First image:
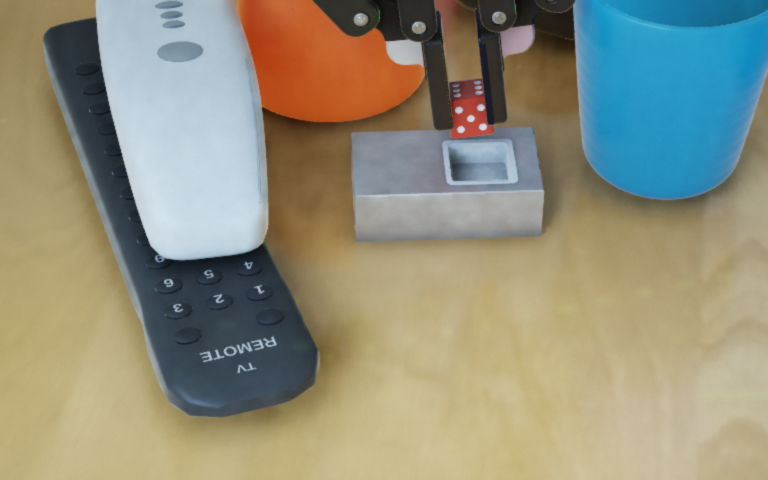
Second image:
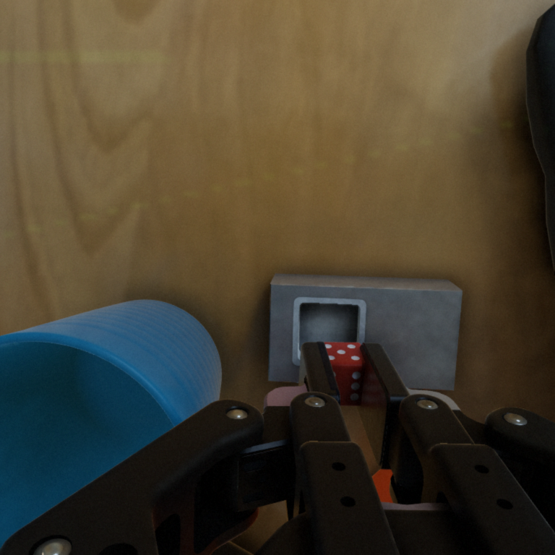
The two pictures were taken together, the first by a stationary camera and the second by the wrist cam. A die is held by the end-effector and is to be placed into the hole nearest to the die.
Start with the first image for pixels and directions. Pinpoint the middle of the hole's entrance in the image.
(479, 161)

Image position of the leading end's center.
(471, 127)

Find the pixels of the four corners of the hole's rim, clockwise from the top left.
(447, 143), (506, 141), (512, 179), (451, 181)

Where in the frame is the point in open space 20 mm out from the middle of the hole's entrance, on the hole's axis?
(481, 116)

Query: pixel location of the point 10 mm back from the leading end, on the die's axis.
(468, 102)

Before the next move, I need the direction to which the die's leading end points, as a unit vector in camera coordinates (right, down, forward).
[0.12, 0.84, 0.52]

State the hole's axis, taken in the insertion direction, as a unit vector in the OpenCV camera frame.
[0.00, 0.75, 0.66]

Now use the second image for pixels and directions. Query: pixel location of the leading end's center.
(336, 361)

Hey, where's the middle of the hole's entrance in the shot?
(328, 333)

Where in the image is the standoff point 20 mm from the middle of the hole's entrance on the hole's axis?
(329, 351)

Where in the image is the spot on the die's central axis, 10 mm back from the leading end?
(340, 377)

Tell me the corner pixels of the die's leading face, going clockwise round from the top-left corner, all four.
(314, 340), (361, 341), (357, 381), (312, 381)

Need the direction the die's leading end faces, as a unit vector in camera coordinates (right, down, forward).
[-0.03, -0.34, 0.94]

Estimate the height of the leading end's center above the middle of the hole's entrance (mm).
10

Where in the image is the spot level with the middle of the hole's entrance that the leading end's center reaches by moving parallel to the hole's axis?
(335, 351)

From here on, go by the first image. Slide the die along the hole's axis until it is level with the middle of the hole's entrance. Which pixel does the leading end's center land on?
(470, 149)

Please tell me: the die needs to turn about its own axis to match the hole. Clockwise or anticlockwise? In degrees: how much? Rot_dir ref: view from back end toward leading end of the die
0.6° anticlockwise

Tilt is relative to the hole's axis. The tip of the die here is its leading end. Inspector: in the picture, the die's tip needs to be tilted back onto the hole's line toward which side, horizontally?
Left

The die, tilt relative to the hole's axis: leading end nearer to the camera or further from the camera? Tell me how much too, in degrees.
9.0° nearer

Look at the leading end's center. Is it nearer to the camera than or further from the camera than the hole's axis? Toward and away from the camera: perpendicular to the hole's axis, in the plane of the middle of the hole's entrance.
further

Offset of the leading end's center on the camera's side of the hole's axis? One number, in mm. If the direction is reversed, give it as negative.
-6

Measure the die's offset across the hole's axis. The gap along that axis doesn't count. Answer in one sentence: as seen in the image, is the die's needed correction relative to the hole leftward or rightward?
Its needed correction is rightward.

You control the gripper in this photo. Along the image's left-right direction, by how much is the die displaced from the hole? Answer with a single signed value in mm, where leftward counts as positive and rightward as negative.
+3 mm
